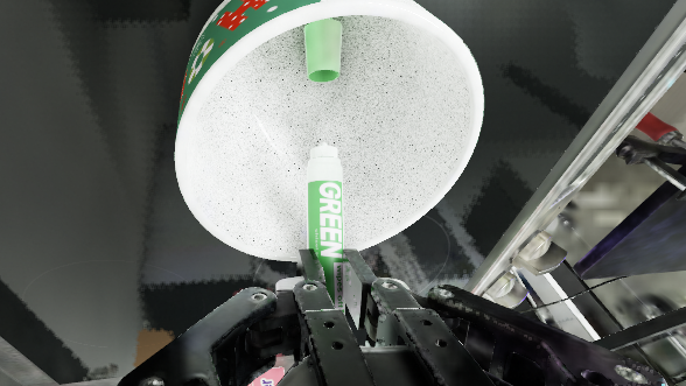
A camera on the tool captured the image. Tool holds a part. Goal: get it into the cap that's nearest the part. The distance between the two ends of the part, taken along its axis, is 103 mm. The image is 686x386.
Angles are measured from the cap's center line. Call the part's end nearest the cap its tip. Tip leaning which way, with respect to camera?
Away from the camera.

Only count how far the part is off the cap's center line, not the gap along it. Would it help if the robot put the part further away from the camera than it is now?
No
